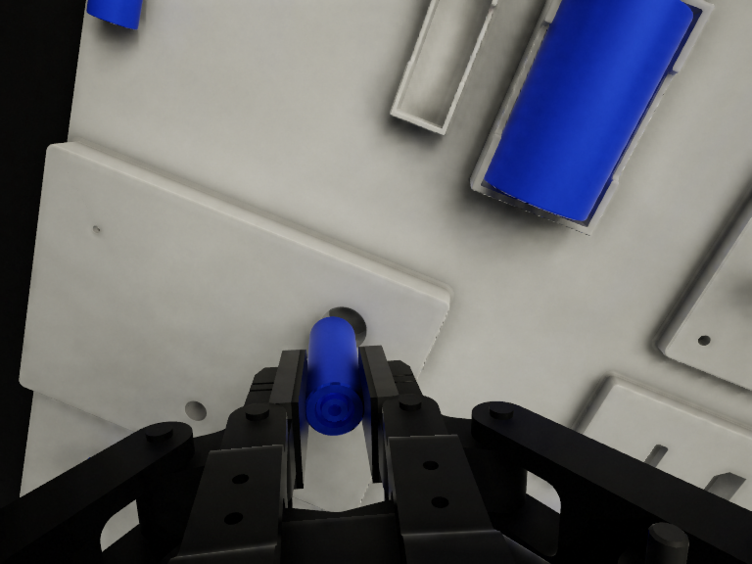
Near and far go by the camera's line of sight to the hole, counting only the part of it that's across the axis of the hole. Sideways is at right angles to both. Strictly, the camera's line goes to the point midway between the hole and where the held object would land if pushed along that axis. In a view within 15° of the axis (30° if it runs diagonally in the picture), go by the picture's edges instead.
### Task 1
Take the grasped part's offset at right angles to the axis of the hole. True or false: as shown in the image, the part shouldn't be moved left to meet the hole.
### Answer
True
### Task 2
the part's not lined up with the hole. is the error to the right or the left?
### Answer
to the left
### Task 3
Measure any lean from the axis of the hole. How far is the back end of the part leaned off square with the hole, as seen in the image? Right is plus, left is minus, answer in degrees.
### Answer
11°
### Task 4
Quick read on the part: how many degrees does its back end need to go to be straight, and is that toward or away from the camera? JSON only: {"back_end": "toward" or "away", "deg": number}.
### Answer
{"back_end": "away", "deg": 8}
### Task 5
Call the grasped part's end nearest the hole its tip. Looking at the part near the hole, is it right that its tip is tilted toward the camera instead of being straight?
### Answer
No
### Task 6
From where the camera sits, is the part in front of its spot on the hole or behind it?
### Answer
behind
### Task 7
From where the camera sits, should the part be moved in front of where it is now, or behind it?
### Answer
in front
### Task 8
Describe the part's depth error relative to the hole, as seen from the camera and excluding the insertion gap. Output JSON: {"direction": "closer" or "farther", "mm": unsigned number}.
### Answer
{"direction": "farther", "mm": 3}
